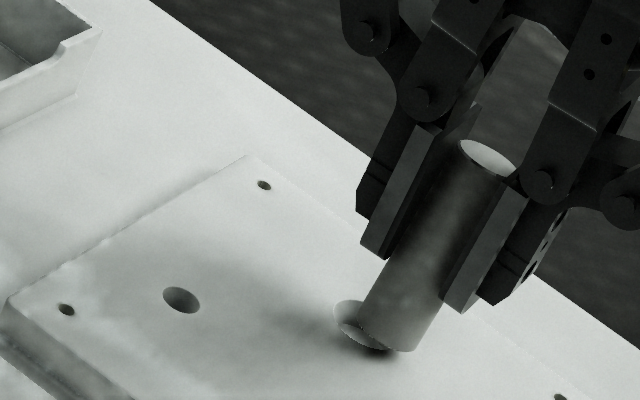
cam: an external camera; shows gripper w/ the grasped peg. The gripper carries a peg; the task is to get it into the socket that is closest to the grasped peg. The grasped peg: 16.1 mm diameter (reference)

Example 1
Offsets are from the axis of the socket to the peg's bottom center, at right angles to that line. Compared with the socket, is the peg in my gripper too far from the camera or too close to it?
It's too close to the camera.

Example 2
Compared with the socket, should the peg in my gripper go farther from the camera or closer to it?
It should go farther from the camera.

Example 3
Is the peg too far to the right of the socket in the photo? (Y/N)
Y

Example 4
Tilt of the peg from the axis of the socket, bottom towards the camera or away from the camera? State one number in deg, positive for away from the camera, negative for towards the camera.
-10

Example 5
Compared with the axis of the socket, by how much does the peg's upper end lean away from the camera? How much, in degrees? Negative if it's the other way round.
10

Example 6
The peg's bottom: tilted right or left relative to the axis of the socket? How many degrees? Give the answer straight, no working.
Left, 1°
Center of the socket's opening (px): [367, 323]
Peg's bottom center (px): [385, 332]
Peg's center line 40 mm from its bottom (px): [469, 192]
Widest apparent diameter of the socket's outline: 73 px
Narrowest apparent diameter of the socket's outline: 39 px
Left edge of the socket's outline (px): [335, 305]
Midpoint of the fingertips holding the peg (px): [439, 242]
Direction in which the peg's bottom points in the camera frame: [-0.47, 0.81, 0.34]
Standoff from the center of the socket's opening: 3.8 mm
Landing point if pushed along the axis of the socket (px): [378, 344]
